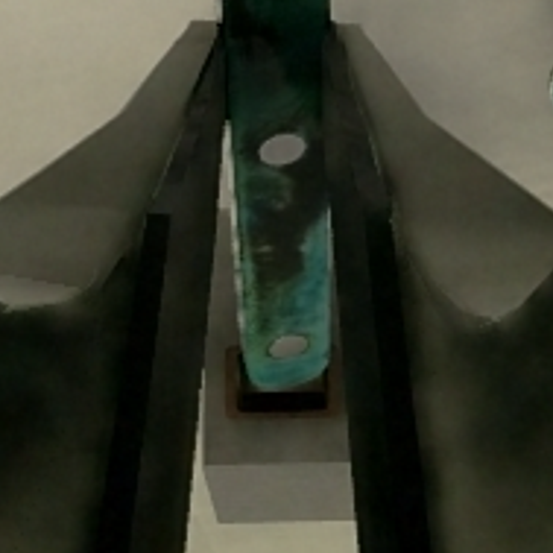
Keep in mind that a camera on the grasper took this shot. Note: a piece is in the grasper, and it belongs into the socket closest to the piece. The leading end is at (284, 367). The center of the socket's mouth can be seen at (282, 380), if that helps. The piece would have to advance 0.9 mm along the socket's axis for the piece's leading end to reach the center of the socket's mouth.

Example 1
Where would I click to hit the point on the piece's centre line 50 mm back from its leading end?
(278, 171)

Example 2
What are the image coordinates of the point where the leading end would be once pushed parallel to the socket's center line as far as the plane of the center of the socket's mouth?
(284, 369)

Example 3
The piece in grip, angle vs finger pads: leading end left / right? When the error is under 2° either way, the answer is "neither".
neither

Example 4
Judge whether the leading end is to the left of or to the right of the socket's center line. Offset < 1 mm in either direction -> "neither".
neither

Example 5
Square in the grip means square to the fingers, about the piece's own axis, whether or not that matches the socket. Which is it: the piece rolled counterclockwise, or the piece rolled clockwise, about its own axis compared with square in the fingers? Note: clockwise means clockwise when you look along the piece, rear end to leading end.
counterclockwise

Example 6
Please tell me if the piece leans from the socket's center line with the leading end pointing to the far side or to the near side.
near side

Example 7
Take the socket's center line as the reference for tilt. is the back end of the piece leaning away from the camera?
yes

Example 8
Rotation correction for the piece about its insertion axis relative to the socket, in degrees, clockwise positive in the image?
+11

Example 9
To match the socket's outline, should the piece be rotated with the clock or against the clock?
with

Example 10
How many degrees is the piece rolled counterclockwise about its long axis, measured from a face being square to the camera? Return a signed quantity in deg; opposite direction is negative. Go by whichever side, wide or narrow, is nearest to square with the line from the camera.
10
